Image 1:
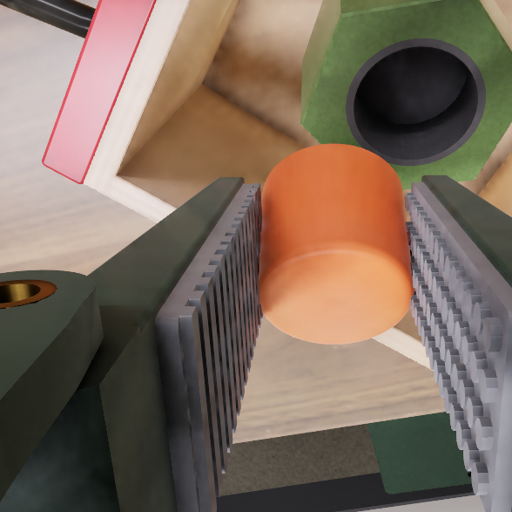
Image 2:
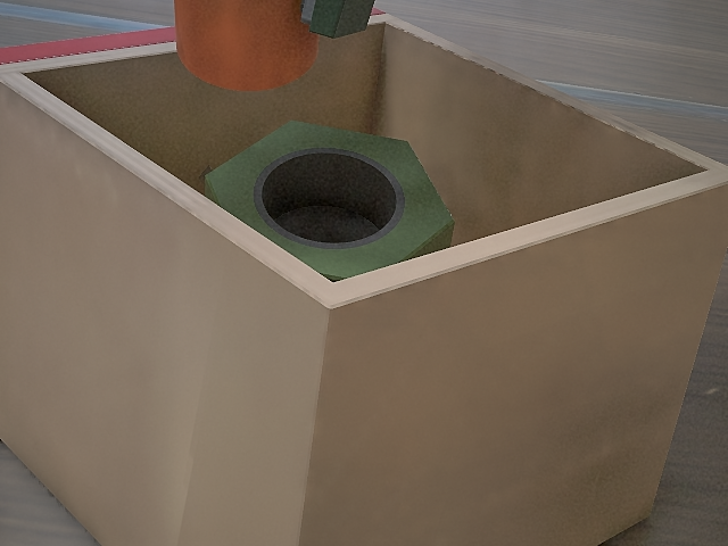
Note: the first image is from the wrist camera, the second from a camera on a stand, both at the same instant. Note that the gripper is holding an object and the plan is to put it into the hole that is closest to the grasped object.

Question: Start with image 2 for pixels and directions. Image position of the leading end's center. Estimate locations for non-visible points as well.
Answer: [247, 44]

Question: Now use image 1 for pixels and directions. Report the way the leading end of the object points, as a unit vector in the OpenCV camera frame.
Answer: [-0.03, -0.81, 0.58]

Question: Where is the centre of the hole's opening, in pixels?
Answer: [415, 107]

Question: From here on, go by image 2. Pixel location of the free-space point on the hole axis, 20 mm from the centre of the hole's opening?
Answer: [336, 120]

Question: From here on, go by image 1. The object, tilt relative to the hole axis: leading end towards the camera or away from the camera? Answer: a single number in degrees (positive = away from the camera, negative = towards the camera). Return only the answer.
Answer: -4

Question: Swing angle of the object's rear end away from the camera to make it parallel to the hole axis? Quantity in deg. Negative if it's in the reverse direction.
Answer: -4

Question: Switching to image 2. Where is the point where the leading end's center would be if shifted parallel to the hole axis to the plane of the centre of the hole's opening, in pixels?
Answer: [244, 171]

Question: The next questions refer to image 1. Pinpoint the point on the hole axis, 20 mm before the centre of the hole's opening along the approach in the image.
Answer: [424, 160]

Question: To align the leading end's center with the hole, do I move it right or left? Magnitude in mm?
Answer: Right, 19 mm

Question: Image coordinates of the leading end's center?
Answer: [333, 200]

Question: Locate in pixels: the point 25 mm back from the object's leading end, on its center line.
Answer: [335, 301]

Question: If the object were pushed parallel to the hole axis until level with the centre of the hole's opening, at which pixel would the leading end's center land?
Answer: [331, 109]

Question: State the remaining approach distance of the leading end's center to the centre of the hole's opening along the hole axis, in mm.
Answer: 32 mm

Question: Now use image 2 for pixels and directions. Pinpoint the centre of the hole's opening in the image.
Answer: [329, 196]
